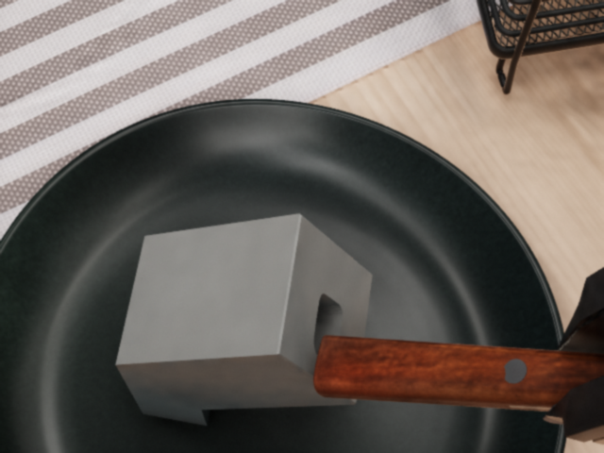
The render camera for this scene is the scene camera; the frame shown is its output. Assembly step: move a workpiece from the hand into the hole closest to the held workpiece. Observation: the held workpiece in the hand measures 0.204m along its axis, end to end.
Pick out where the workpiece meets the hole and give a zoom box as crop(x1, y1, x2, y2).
crop(180, 103, 530, 453)
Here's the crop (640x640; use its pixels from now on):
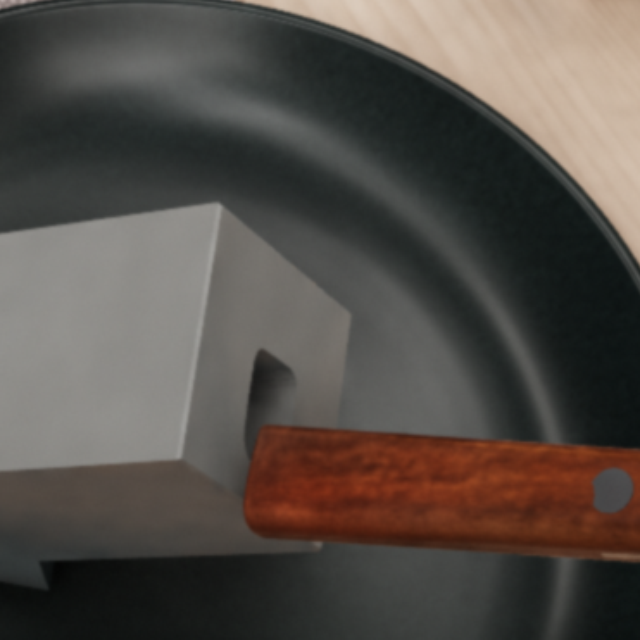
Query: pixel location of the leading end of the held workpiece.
(261, 482)
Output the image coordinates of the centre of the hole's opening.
(270, 415)
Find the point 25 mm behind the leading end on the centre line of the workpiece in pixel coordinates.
(399, 491)
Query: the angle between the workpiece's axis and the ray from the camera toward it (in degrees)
55.7
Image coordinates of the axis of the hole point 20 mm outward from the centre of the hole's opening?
(377, 406)
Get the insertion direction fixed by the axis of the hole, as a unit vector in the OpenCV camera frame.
[-0.84, 0.12, 0.53]
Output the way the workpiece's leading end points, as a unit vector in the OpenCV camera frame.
[-0.81, 0.02, 0.58]
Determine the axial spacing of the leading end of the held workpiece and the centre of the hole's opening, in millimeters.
5
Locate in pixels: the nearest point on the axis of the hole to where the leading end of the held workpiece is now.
(297, 413)
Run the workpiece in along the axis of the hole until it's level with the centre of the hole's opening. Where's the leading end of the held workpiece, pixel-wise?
(233, 484)
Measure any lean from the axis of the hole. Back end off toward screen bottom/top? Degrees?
Toward screen bottom, 5.6°
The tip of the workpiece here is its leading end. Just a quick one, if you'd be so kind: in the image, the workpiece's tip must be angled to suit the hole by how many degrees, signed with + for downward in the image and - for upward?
+5.6°
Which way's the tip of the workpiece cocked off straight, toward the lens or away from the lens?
Away
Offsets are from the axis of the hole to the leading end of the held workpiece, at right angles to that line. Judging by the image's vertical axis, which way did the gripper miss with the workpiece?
Down
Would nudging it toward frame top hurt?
No
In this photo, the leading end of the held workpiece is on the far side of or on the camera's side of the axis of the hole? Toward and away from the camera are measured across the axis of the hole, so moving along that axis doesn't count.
Camera's side
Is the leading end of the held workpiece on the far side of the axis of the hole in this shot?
No
